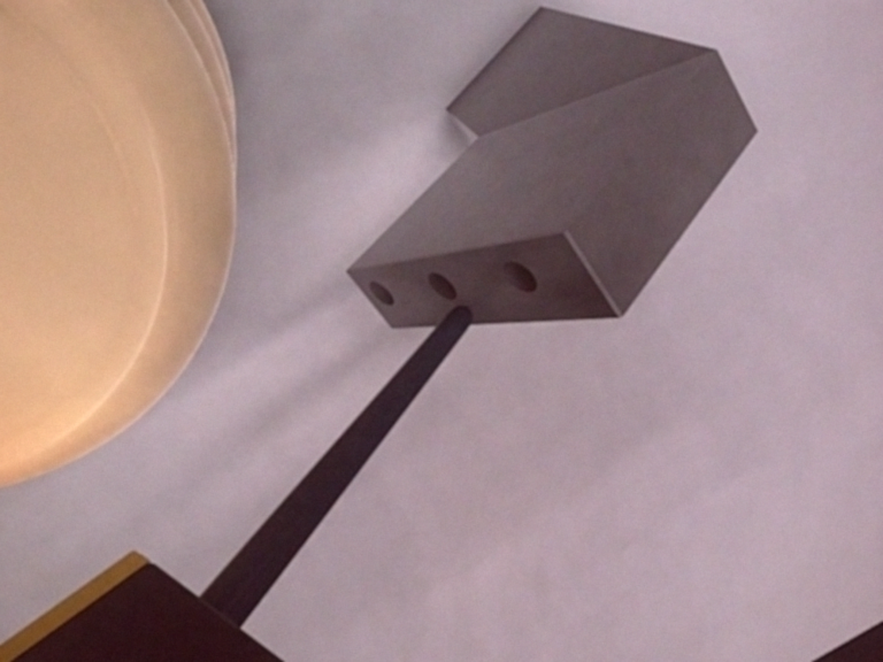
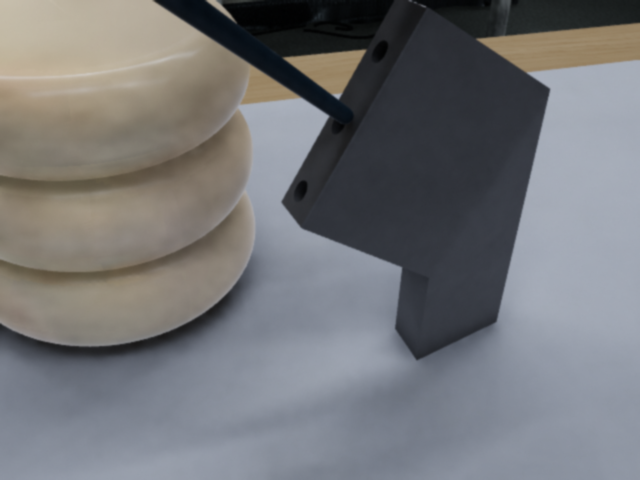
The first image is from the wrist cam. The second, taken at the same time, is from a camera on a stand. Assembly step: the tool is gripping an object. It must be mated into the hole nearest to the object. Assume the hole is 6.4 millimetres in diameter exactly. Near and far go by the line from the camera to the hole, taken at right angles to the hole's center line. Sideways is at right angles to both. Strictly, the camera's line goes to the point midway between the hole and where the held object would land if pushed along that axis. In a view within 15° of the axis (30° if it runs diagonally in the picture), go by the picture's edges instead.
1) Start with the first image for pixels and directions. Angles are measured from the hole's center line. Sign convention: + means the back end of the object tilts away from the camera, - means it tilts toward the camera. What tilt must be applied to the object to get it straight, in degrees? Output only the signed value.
+7

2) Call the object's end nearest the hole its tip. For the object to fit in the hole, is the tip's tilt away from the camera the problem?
Yes

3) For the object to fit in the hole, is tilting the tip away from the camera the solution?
No

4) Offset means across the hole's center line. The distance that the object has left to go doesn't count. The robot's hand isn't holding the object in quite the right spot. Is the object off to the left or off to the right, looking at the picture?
It's off to the right.

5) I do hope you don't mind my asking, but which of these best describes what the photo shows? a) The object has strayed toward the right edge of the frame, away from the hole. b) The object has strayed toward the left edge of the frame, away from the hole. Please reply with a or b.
a

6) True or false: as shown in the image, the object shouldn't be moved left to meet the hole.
False
